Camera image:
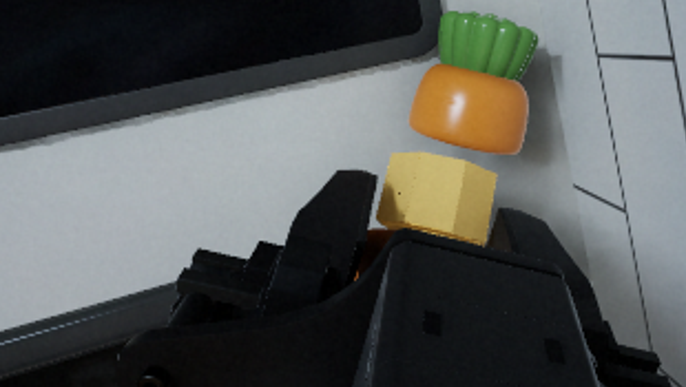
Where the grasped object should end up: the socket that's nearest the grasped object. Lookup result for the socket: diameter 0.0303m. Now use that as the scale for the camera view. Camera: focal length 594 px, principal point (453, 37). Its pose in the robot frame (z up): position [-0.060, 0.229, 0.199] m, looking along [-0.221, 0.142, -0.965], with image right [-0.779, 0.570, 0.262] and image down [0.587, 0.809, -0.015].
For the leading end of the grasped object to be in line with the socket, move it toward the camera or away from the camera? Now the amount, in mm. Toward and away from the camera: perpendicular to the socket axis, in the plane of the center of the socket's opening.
Hard to tell from this view: probably between 2 mm toward and 25 mm away. I'd look again from closer, or from another side.
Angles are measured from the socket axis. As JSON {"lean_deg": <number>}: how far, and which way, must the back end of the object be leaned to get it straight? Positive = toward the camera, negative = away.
{"lean_deg": -21}
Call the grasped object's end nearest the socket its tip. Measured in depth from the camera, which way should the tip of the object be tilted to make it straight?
Toward the camera
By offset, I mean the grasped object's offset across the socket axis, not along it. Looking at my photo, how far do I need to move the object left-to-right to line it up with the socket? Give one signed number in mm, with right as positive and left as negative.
+3 mm
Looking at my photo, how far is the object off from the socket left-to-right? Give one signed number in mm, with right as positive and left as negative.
-3 mm
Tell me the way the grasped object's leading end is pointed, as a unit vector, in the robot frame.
[-0.77, -0.55, -0.33]
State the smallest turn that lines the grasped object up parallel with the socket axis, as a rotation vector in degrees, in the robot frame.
[-13, 16, 4]
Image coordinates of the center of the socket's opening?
(462, 141)
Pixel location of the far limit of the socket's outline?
(463, 136)
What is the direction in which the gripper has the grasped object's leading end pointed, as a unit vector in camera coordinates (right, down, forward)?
[0.20, -0.89, 0.41]
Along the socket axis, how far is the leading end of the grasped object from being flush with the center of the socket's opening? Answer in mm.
6 mm
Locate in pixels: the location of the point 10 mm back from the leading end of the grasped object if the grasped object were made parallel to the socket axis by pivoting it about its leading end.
(435, 203)
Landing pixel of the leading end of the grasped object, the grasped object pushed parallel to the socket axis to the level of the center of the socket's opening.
(449, 146)
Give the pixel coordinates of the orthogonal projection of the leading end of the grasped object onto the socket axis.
(458, 160)
